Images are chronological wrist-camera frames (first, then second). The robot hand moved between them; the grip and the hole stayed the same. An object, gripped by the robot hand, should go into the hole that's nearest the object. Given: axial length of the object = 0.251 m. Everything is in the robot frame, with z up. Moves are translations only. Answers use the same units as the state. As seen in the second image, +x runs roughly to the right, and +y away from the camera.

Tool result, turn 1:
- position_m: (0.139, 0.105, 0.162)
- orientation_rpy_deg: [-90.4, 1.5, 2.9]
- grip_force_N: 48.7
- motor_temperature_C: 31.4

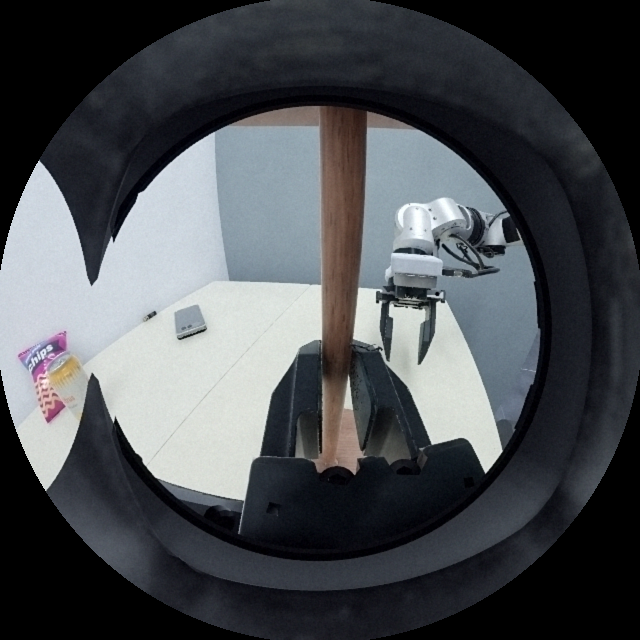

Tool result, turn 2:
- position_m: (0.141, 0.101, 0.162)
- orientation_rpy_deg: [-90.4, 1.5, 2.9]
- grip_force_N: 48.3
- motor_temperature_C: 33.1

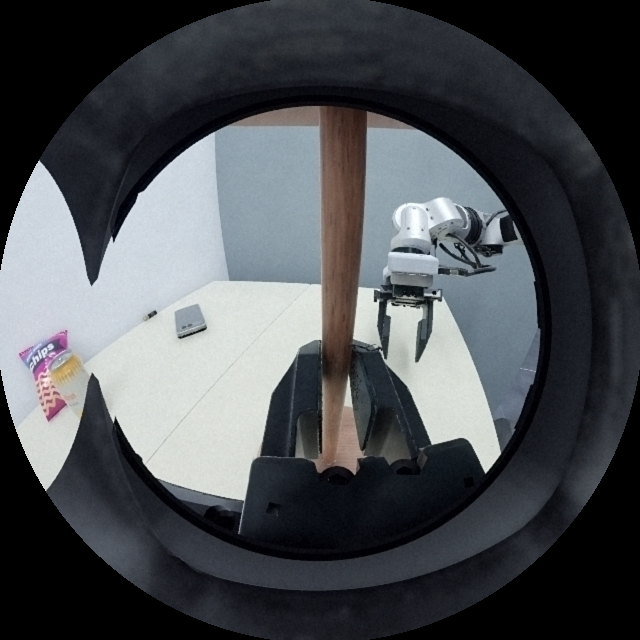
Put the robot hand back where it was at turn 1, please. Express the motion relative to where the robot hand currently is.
(-0.002, 0.004, 0.000)
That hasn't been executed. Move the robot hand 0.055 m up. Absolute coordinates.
(0.141, 0.101, 0.217)
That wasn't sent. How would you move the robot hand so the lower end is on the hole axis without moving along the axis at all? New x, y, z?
(0.141, 0.103, 0.162)
